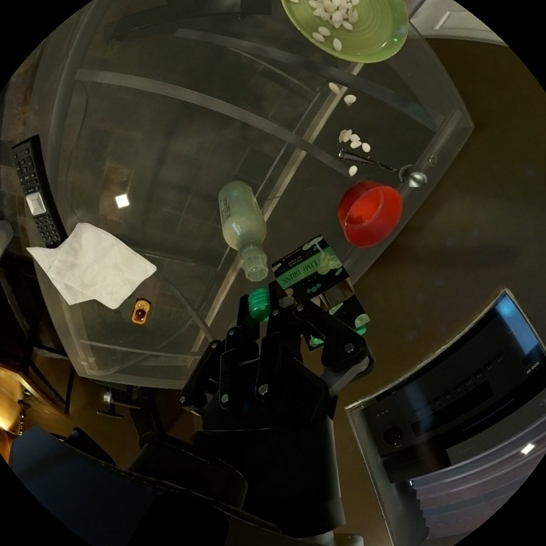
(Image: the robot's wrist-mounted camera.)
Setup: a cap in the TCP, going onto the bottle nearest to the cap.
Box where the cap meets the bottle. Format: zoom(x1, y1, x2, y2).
zoom(220, 240, 320, 340)
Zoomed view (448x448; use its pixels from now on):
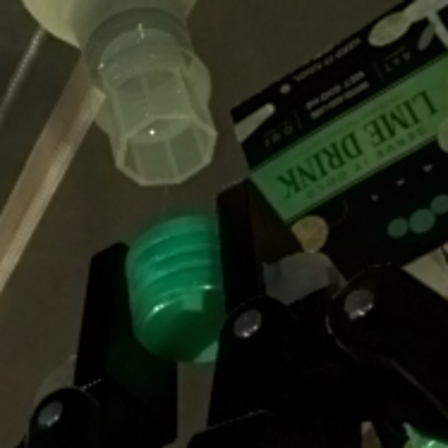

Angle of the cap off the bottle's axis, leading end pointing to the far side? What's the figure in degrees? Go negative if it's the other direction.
0

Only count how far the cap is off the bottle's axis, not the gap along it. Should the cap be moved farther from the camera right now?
No

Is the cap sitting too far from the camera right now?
Yes
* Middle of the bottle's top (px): [166, 150]
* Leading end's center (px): [191, 255]
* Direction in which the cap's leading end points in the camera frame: [-0.15, -0.71, 0.68]
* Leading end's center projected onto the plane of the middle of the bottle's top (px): [175, 200]
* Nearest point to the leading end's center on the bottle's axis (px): [182, 206]
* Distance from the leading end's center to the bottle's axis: 14.9 mm
